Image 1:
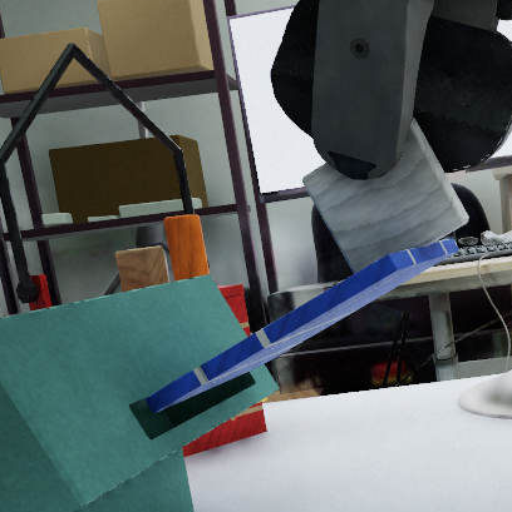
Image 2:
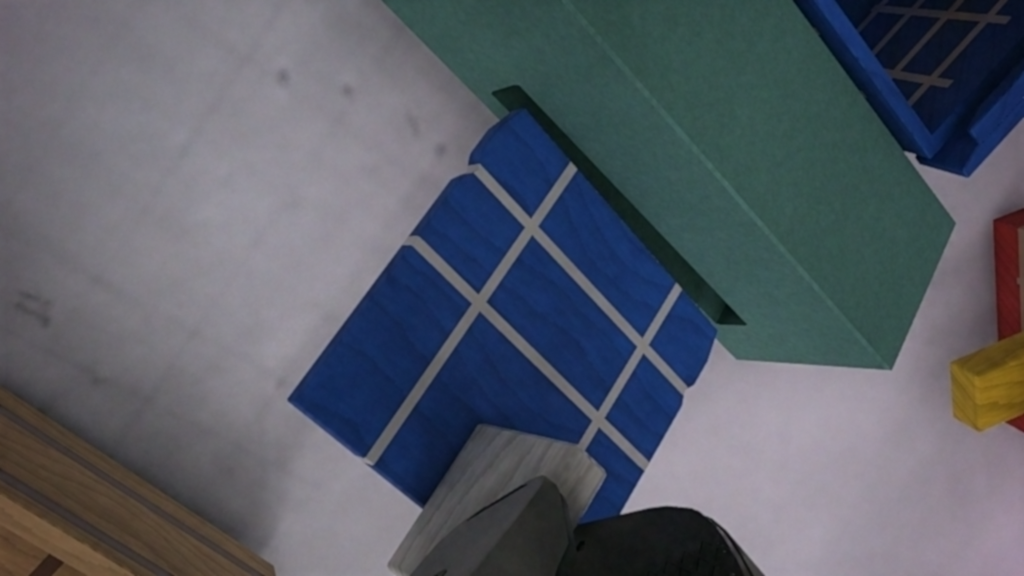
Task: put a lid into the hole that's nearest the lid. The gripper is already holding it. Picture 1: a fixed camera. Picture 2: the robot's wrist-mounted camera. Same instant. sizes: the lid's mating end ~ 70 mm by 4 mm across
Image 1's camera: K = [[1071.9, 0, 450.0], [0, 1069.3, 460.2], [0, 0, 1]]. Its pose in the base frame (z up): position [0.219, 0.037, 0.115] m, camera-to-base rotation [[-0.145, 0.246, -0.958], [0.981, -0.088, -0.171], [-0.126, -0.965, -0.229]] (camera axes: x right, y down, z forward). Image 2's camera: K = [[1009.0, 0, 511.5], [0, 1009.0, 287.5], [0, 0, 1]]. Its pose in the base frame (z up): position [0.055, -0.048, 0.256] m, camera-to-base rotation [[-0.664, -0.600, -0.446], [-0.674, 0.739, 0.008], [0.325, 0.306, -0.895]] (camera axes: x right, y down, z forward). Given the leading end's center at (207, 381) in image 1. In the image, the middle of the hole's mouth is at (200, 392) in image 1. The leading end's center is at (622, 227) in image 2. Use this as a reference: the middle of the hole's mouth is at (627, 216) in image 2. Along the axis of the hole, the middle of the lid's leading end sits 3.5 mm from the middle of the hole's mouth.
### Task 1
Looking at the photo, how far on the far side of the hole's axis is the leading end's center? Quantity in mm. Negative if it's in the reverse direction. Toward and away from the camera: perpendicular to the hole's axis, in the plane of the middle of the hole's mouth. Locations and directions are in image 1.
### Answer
-0.6
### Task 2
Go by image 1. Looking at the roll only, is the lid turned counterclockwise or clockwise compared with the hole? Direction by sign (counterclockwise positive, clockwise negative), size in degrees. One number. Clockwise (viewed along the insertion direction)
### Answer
-1
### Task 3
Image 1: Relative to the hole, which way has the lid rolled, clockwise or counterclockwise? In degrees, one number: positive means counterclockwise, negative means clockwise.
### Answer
-1
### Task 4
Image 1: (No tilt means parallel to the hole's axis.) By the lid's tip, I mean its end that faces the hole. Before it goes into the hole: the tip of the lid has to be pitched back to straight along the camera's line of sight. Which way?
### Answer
Toward the lens
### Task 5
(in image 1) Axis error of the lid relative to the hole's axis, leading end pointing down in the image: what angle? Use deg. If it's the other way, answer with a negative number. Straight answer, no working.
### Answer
-1
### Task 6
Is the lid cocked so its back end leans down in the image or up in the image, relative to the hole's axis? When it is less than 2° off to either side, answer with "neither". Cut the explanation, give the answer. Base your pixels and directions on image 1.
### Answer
neither
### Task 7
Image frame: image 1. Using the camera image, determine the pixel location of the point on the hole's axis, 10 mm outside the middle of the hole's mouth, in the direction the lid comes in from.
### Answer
(231, 374)
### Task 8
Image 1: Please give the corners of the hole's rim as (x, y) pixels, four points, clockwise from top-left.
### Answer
(127, 405), (239, 355), (256, 383), (150, 440)
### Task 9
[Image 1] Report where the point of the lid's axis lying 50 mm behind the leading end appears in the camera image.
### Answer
(367, 287)
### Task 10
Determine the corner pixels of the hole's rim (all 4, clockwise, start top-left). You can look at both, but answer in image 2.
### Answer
(489, 92), (517, 83), (748, 325), (716, 324)
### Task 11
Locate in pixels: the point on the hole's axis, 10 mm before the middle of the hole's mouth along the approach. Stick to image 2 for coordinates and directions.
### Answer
(604, 255)
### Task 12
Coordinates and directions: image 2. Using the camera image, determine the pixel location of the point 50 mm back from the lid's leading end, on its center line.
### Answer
(488, 434)
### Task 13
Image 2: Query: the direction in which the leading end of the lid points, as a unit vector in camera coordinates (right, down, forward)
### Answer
[0.53, -0.77, 0.36]
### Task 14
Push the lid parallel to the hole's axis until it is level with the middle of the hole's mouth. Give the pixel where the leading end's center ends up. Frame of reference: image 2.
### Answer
(630, 213)
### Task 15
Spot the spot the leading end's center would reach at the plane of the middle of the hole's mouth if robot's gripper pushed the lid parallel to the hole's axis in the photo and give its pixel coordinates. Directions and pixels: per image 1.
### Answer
(196, 388)
